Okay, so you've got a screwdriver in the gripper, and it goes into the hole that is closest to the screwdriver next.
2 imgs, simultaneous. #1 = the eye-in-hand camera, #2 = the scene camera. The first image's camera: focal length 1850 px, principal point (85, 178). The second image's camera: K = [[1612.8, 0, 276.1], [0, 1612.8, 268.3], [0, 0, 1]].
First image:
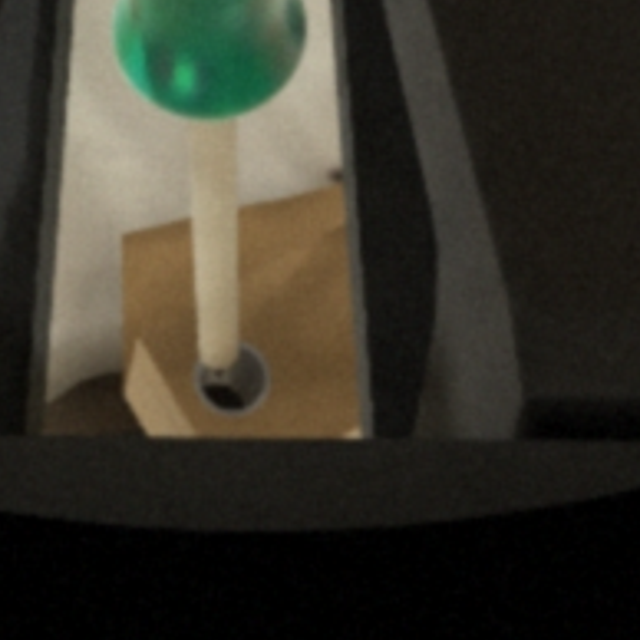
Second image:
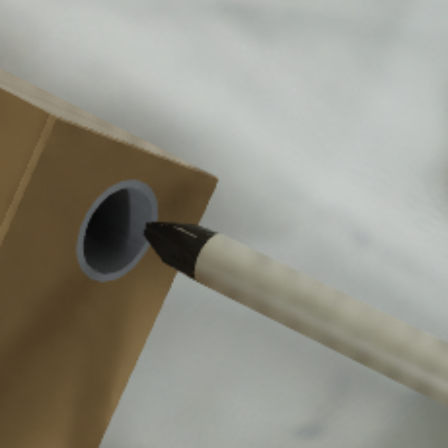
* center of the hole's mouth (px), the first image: (232, 378)
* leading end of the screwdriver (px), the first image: (219, 372)
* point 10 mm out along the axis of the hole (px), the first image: (240, 360)
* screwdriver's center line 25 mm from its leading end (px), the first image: (217, 290)
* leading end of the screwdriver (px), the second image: (147, 227)
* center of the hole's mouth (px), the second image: (118, 231)
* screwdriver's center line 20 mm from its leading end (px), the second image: (333, 319)
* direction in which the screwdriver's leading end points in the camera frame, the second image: [-0.82, -0.40, 0.40]
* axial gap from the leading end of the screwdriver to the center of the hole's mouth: 2.0 mm
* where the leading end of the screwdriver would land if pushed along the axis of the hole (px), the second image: (132, 219)
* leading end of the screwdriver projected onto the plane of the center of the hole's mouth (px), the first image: (218, 375)

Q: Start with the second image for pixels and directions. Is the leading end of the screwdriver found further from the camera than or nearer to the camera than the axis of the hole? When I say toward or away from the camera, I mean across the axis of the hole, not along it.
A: further

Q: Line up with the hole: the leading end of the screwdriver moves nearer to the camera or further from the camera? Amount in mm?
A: 1.0 mm nearer

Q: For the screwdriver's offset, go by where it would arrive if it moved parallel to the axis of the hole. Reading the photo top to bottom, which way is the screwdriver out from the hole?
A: Toward the top

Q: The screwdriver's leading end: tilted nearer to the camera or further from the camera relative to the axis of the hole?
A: nearer

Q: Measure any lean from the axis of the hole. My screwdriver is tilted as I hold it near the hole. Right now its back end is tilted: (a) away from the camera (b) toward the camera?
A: a

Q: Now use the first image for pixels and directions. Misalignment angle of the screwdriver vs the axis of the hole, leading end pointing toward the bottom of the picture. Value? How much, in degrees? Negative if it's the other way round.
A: 9

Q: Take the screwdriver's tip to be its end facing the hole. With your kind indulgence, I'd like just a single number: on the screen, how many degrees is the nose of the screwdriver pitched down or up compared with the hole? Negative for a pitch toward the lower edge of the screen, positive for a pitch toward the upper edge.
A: -9°
